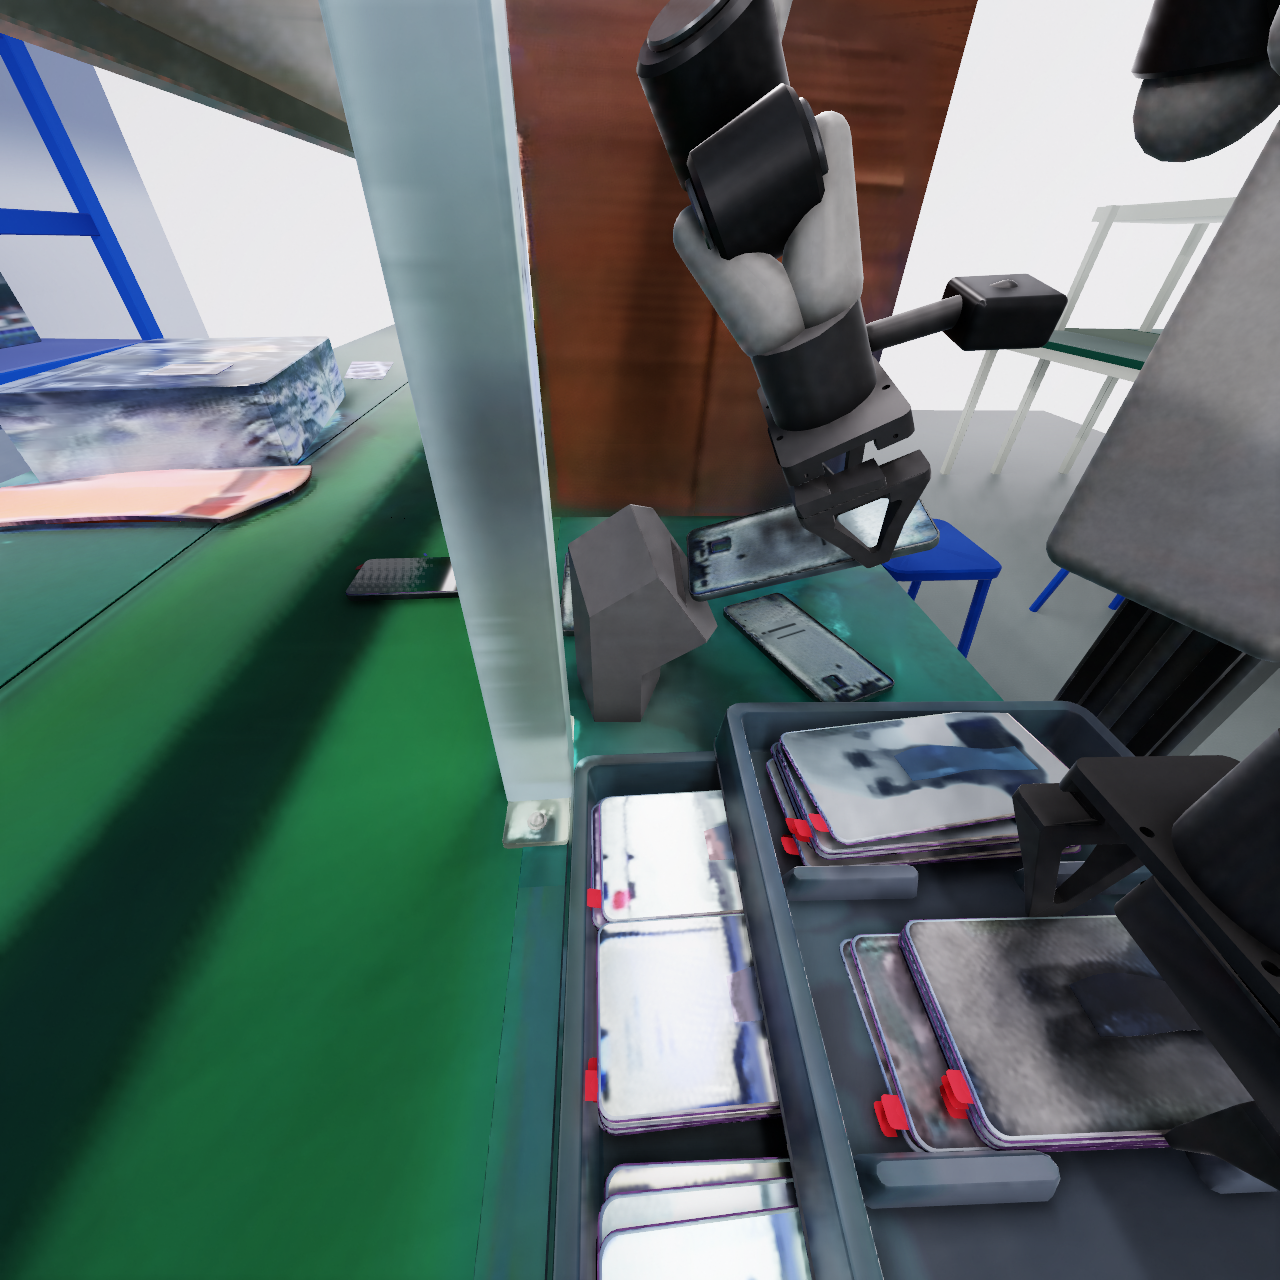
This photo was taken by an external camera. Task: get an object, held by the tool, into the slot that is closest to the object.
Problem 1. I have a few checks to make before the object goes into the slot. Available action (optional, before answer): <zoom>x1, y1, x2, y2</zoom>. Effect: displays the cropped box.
<zoom>590, 330, 970, 710</zoom>
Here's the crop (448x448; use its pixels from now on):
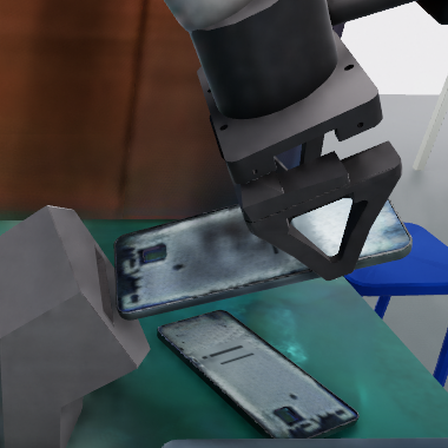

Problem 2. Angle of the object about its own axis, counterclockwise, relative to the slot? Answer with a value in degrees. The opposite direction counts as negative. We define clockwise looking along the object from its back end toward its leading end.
9

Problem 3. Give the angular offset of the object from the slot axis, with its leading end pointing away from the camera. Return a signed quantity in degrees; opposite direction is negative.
-1

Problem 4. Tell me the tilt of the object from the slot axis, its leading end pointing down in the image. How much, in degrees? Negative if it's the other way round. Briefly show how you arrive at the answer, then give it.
Leading end at (116, 277)
50 mm back along its center line: (194, 258)
If it were straight, that would be at (186, 237)
The difference has a component of 22.0 px down in the image
At about 1.62 px/mm, that's 22.0 / 1.62 = 13.6 mm
Its back end leans asin(13.6 / 50) = 16° that way, so its leading end points up in the image
Final answer: -16

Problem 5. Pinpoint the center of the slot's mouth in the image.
(103, 283)

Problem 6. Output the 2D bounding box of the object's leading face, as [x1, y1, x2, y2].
[113, 241, 119, 317]

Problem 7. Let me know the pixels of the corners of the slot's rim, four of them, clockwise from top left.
(94, 246), (104, 260), (114, 325), (103, 310)

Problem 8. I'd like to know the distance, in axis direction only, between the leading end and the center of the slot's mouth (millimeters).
8.3 mm

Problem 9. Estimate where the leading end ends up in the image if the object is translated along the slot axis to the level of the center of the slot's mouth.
(105, 284)

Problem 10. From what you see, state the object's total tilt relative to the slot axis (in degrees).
16 degrees
